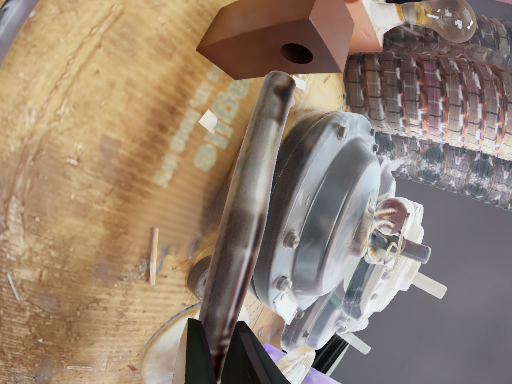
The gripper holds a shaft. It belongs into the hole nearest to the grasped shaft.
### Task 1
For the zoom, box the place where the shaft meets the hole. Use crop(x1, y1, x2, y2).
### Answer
crop(190, 20, 430, 260)
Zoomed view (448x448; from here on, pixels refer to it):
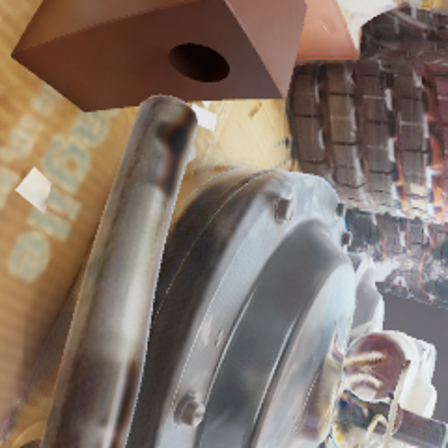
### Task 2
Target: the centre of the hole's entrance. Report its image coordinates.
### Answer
[198, 63]
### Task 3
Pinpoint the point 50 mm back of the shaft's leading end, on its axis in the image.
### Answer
[116, 318]
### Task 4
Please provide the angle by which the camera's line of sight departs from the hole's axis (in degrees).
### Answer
54°
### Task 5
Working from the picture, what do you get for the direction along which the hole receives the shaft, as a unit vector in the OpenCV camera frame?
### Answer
[0.33, -0.94, 0.01]
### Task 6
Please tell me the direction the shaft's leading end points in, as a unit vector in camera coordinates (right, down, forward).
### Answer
[0.24, -0.96, 0.18]
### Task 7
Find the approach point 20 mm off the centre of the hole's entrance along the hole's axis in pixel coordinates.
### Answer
[174, 128]
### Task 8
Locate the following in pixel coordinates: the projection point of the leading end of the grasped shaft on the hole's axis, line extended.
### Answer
[180, 113]
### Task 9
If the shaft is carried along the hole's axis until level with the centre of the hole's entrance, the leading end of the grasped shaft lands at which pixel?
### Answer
[189, 58]
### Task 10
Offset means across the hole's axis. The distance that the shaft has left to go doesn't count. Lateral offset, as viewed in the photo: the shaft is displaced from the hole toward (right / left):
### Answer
Left
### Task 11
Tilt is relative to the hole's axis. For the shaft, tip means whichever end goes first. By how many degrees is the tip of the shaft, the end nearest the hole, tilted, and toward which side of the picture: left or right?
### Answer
5° to the left
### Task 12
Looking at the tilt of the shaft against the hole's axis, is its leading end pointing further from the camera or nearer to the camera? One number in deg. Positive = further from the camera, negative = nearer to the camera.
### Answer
10
